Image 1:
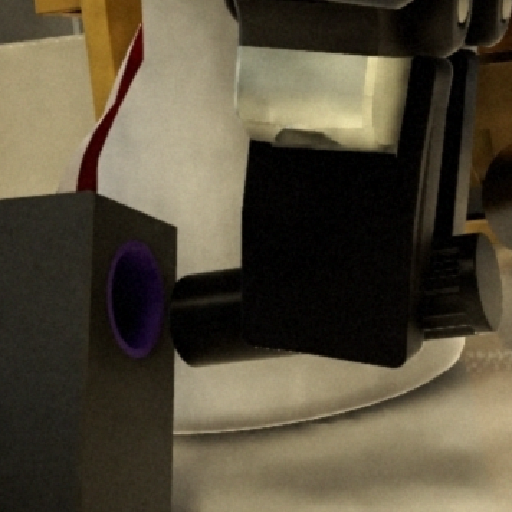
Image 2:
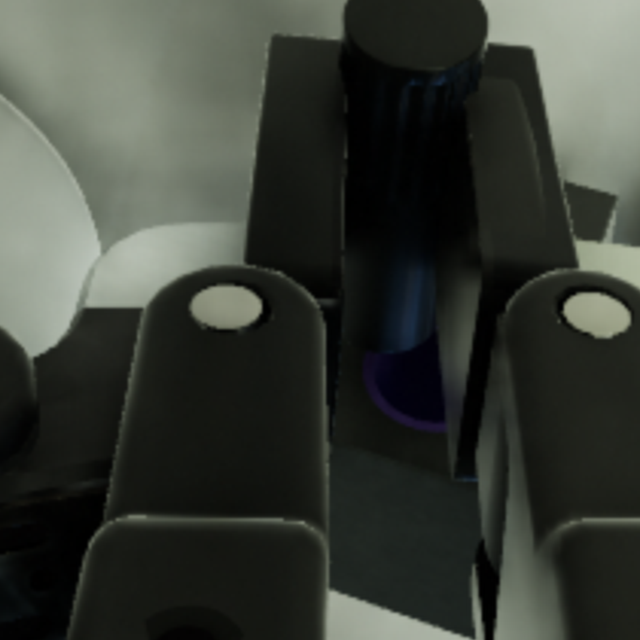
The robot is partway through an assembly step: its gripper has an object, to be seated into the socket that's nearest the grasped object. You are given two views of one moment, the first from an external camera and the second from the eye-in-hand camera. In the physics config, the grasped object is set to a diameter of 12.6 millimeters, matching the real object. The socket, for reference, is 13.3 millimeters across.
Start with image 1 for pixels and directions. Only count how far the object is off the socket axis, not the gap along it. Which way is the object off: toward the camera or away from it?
Away from the camera, 6 mm.
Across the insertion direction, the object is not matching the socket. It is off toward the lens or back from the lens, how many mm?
Back from the lens, 6 mm.
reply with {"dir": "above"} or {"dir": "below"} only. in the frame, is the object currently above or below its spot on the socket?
{"dir": "below"}
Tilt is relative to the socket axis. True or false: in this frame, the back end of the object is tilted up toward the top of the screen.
True
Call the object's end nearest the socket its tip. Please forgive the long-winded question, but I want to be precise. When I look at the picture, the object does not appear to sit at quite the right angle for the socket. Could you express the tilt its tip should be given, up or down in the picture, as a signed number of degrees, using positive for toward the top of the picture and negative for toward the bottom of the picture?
+3°
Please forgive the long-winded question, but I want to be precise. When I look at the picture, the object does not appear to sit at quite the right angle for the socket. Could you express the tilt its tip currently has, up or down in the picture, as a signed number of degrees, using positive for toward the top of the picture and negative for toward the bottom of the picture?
-3°
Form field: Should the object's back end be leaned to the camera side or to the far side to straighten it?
The back end should be leaned 4° to the far side.
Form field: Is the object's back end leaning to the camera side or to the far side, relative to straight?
The back end leans 4° to the camera side.
